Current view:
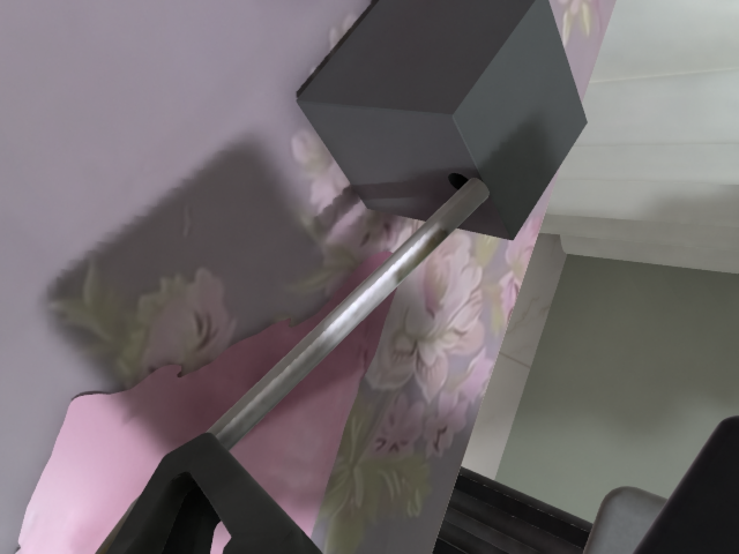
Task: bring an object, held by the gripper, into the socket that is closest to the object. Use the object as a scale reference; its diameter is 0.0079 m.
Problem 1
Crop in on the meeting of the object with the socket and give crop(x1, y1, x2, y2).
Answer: crop(420, 150, 540, 270)
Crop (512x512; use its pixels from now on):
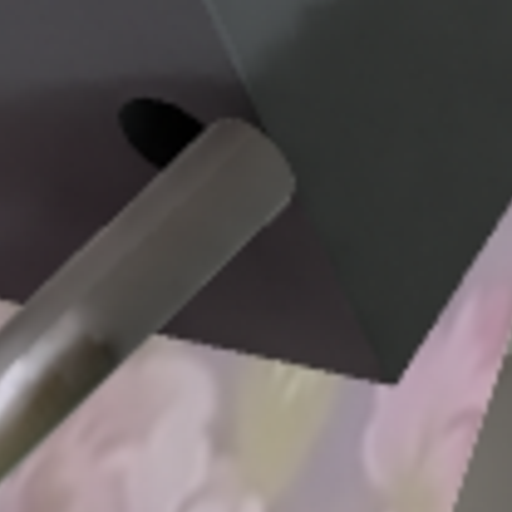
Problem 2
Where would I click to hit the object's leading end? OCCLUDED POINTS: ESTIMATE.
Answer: (253, 160)
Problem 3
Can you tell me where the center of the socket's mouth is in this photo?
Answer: (174, 142)
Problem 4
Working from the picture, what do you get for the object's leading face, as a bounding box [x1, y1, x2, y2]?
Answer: [211, 117, 295, 202]
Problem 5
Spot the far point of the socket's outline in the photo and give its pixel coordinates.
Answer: (157, 168)
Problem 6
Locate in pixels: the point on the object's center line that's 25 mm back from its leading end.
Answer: (28, 378)
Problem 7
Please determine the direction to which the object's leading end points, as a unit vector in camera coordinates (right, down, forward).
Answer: [0.69, -0.66, 0.32]
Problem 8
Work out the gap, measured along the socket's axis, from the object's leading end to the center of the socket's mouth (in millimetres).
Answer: 1.9 mm
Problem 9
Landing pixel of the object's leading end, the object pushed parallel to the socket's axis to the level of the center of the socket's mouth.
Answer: (266, 141)
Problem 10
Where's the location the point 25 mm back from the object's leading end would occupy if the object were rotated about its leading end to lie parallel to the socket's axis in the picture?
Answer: (79, 418)
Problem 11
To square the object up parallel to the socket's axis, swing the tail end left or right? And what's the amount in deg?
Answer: Right, 11 degrees
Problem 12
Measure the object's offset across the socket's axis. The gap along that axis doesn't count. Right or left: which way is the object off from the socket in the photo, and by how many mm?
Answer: Right, 5.6 mm
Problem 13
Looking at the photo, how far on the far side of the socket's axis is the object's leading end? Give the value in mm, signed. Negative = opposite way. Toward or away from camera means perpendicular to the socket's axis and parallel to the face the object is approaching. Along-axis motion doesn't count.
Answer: -7.6
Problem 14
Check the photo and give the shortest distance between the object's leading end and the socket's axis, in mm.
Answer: 9.5 mm
